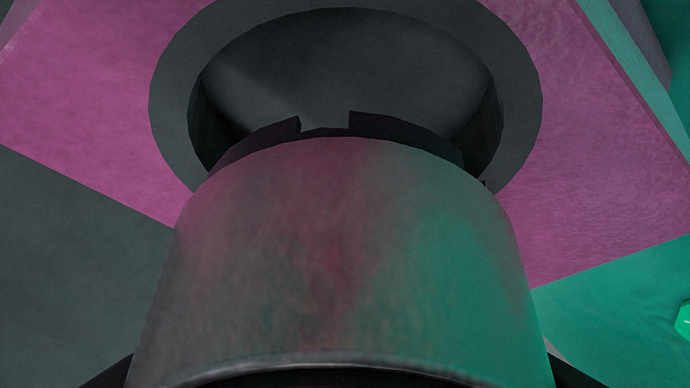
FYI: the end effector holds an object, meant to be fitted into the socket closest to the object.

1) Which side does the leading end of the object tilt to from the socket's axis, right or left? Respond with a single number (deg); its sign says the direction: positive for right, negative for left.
1
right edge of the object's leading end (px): (491, 233)
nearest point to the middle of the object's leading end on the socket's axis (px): (345, 230)
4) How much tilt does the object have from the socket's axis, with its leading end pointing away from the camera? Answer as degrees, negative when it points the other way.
10
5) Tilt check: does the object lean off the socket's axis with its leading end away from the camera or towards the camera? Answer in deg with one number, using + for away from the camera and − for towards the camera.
10
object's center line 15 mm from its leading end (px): (342, 321)
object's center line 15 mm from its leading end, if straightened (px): (344, 331)
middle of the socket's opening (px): (345, 140)
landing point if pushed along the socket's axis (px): (344, 141)
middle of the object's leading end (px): (344, 231)
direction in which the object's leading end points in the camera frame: [0.02, -0.68, 0.73]
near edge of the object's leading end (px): (345, 110)
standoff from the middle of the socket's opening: 17.0 mm
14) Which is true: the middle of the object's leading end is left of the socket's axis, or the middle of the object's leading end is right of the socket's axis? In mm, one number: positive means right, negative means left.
-0.1
